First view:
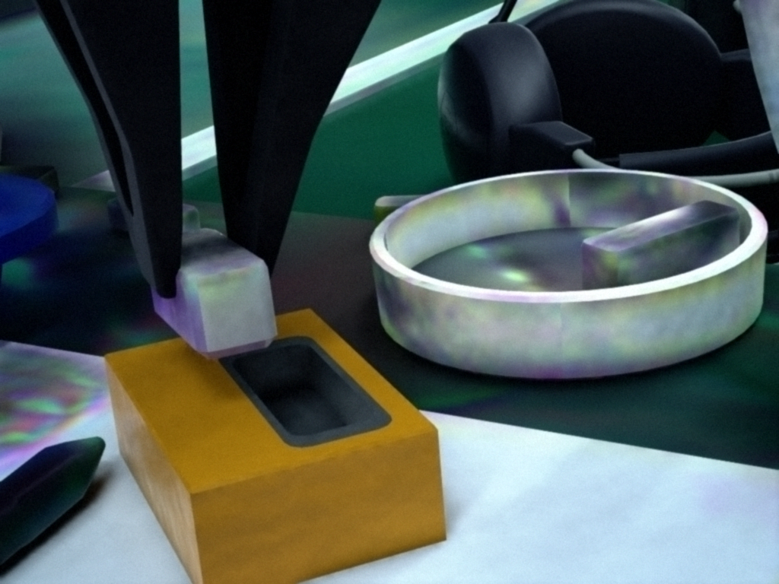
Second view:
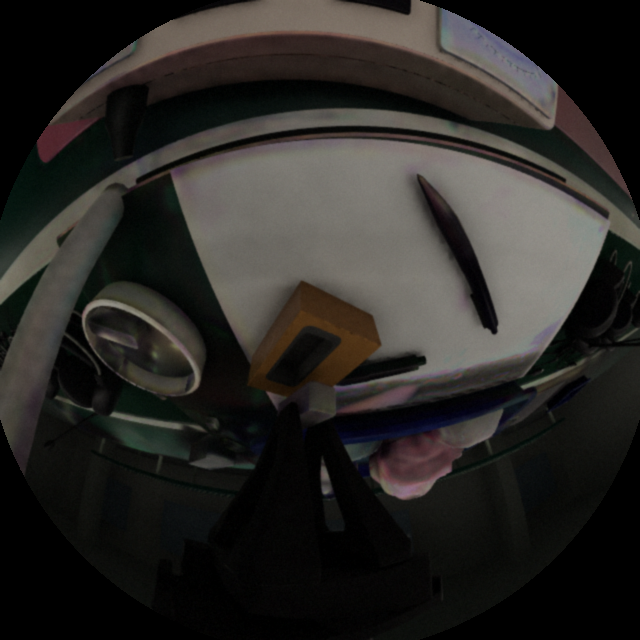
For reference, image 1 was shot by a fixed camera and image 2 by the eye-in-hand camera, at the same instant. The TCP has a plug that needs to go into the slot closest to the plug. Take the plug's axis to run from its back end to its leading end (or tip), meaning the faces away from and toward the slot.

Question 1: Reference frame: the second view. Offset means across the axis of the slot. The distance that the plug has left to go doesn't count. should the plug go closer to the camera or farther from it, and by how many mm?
closer to the camera, 18.0 mm

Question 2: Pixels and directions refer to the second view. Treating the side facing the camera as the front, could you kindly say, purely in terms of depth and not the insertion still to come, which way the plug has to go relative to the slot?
Toward the front

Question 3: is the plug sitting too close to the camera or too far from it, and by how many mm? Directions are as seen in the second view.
too far from the camera, 18.0 mm

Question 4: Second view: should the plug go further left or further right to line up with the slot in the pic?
further left

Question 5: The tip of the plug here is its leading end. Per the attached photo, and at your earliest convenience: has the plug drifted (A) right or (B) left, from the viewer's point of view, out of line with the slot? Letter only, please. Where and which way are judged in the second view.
A

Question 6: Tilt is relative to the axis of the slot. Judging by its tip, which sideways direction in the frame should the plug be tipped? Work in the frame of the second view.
Left

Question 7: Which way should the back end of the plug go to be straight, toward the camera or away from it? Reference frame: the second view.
Toward the camera, by 5°.
